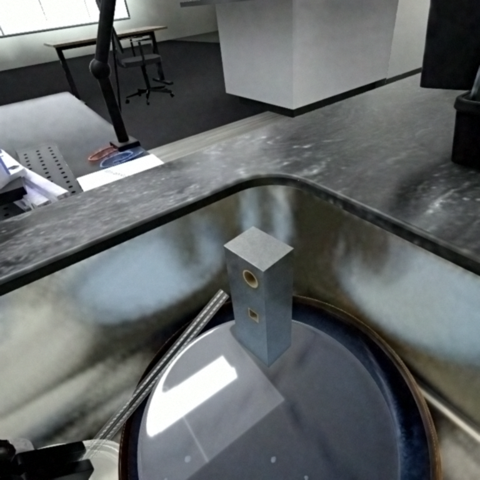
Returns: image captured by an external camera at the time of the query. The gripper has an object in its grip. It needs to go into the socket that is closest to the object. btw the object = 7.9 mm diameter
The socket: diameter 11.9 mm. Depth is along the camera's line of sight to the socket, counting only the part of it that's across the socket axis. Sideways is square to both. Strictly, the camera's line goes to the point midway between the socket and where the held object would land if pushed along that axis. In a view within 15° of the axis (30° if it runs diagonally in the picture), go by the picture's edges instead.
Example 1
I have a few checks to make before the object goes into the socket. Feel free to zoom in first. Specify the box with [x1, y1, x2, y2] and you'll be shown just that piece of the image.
[180, 230, 280, 330]
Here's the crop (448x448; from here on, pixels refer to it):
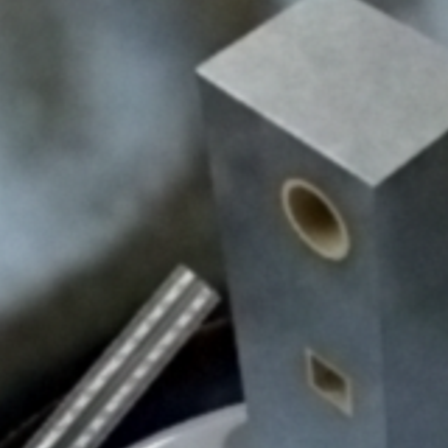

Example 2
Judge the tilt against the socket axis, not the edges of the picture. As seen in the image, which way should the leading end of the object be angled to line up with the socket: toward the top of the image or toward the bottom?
bottom

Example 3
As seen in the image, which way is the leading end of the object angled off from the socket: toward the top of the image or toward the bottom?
top

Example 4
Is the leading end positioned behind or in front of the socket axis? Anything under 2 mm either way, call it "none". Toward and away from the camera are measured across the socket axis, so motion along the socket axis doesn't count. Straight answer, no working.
Behind

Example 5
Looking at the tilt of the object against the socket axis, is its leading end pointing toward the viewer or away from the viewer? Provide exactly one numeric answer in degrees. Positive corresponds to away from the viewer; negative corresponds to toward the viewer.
-18

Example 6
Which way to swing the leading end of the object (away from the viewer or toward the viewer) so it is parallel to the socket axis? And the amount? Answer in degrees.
18° away

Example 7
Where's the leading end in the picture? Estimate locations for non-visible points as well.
(200, 280)

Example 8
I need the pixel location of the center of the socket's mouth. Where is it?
(314, 219)

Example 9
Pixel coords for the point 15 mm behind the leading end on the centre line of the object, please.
(134, 359)

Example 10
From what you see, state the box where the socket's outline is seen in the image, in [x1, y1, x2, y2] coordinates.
[287, 185, 343, 252]

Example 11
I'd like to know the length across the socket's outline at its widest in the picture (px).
79

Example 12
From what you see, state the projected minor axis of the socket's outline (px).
36

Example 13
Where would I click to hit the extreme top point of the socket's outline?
(291, 187)

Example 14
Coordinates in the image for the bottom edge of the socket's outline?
(338, 251)

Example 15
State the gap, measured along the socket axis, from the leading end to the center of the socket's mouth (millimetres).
18

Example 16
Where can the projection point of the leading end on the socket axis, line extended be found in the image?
(226, 286)

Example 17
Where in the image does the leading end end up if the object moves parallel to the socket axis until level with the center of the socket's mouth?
(287, 215)
